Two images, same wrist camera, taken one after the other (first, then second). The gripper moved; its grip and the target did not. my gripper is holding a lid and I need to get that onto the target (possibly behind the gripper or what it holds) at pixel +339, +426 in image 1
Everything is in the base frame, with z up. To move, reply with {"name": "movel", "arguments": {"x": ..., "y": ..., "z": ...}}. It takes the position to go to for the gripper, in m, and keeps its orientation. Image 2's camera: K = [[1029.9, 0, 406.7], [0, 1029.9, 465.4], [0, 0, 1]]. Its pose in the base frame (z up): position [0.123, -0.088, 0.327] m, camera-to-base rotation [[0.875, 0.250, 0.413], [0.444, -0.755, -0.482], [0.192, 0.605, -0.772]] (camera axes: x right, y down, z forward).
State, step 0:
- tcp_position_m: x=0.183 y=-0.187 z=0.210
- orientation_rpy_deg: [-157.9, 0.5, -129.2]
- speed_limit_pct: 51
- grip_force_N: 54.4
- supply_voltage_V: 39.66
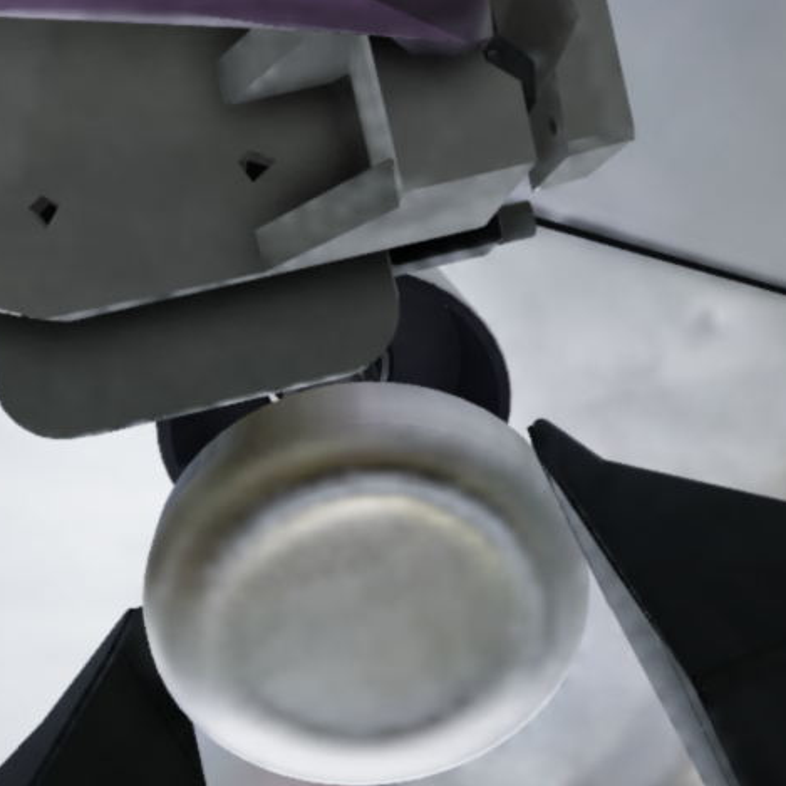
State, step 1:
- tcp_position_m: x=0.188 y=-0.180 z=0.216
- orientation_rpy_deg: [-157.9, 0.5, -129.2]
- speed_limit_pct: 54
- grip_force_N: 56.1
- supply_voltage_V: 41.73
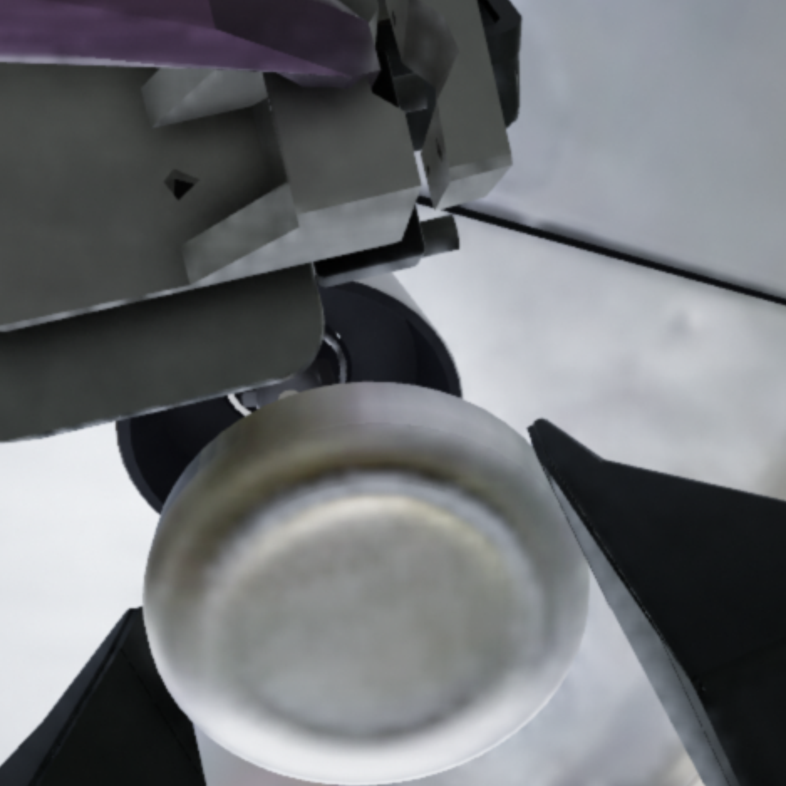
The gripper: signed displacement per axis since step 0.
x=0.005 y=0.007 z=0.006

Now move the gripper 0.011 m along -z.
{"name": "movel", "arguments": {"x": 0.188, "y": -0.180, "z": 0.205}}
